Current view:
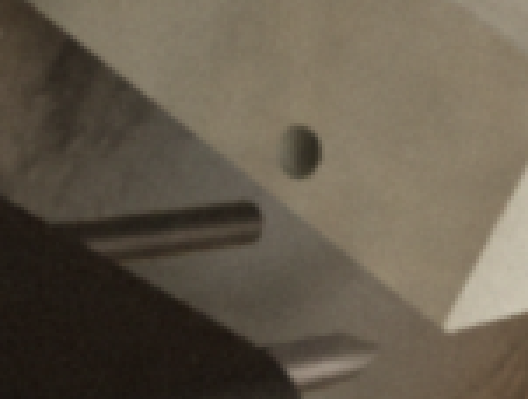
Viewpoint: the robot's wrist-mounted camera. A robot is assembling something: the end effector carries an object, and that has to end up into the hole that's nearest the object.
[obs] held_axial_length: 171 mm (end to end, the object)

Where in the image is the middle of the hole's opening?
(298, 151)
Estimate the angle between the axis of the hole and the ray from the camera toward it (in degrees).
34
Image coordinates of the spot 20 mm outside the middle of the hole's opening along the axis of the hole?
(195, 161)
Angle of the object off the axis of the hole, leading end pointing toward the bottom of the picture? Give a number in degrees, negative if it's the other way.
1
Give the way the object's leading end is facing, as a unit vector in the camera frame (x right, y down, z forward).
[0.62, 0.12, 0.78]
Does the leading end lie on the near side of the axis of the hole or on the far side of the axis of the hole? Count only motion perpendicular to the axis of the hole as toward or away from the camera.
far side
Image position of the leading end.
(248, 222)
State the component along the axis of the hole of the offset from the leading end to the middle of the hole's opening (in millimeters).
8.8
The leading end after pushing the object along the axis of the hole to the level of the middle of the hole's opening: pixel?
(292, 215)
